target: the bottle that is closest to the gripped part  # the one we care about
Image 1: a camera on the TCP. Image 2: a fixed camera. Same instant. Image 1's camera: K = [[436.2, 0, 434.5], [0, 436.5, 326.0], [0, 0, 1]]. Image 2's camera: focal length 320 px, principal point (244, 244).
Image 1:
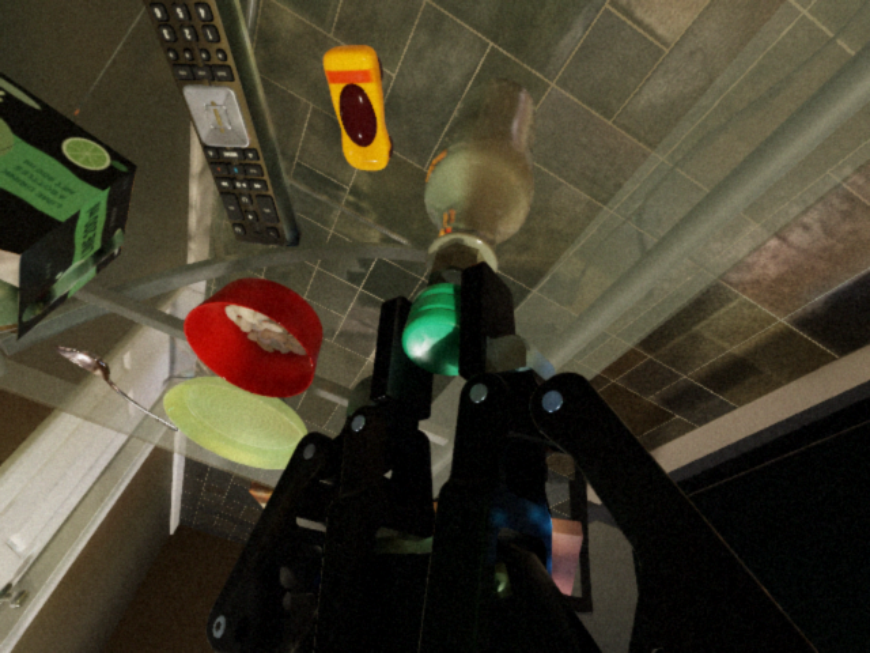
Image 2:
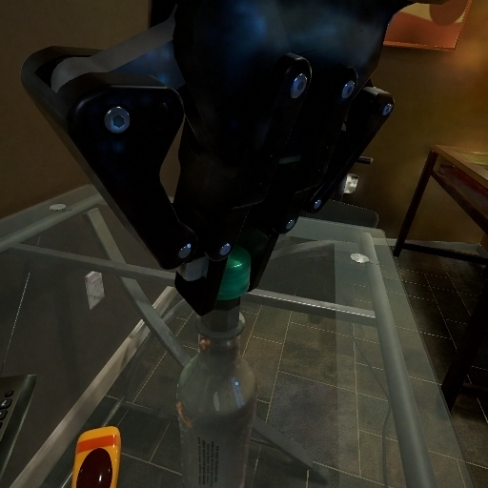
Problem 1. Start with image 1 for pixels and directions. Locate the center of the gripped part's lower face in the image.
(450, 313)
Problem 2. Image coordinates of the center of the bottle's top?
(455, 290)
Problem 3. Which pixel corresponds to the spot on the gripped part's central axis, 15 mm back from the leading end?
(443, 345)
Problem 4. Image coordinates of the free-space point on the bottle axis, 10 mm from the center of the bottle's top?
(450, 309)
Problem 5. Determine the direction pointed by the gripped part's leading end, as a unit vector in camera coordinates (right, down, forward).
[0.18, -0.69, 0.70]
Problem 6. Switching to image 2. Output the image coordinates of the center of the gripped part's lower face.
(222, 284)
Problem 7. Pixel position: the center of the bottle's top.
(221, 298)
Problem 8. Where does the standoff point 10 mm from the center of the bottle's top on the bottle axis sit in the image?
(222, 281)
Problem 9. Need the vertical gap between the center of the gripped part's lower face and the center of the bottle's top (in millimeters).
10 mm
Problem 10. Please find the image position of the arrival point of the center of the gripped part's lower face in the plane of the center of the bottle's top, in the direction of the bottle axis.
(221, 300)
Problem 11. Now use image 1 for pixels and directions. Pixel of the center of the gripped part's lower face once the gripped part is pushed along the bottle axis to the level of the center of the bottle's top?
(455, 294)
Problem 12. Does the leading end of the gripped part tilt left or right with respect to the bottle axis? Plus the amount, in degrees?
0°
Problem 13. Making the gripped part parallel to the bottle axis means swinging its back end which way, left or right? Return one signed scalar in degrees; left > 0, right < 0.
0
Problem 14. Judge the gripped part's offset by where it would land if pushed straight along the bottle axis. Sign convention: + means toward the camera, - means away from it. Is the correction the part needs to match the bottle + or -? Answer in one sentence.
The correction is +.
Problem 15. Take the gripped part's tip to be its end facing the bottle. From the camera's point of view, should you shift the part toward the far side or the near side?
The near side
